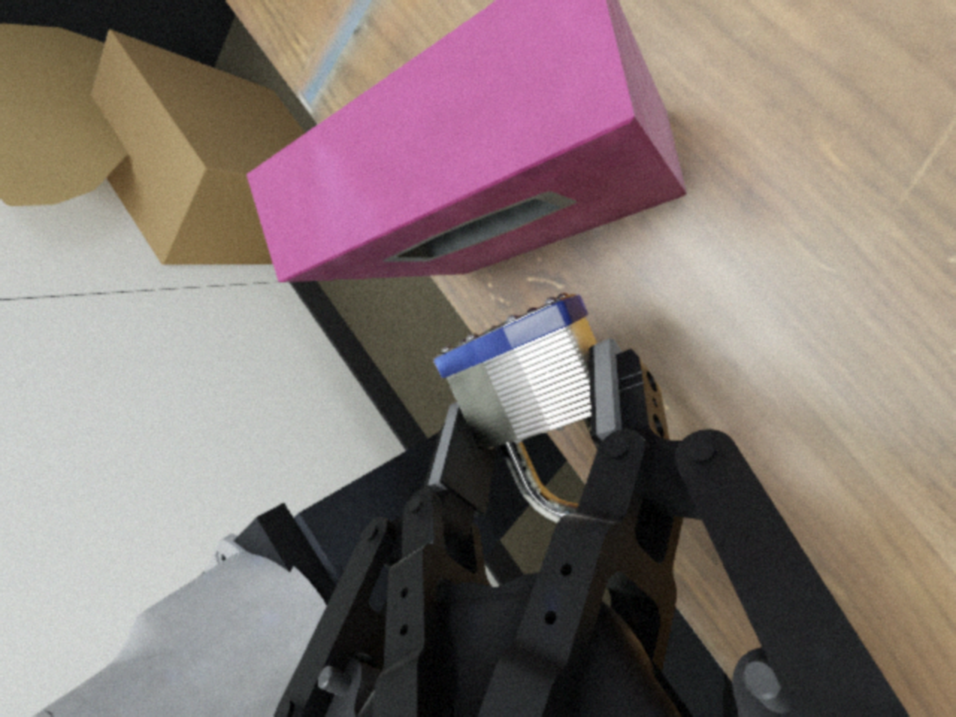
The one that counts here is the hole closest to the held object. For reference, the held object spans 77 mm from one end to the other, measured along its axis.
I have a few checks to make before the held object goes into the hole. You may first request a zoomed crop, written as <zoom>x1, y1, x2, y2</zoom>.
<zoom>240, 80, 780, 620</zoom>
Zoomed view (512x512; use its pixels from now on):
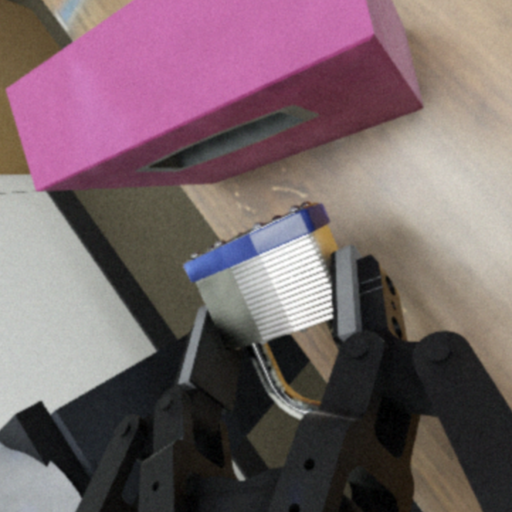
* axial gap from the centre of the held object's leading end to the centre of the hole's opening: 32 mm
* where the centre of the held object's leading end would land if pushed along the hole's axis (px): (224,141)
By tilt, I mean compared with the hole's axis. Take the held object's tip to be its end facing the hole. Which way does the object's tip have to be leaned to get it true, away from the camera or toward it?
Toward
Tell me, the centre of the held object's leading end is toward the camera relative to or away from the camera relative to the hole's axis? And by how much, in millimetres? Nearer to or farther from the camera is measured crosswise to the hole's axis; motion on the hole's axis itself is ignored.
Hard to tell from this view: probably between 12 mm toward and 1 mm toward. I'd look again from closer, or from another side.
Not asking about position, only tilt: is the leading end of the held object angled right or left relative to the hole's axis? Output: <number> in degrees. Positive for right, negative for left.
-9
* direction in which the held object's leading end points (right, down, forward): [-0.41, -0.91, -0.02]
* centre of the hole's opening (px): (223,144)
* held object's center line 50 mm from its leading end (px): (303,354)
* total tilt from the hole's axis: 9°
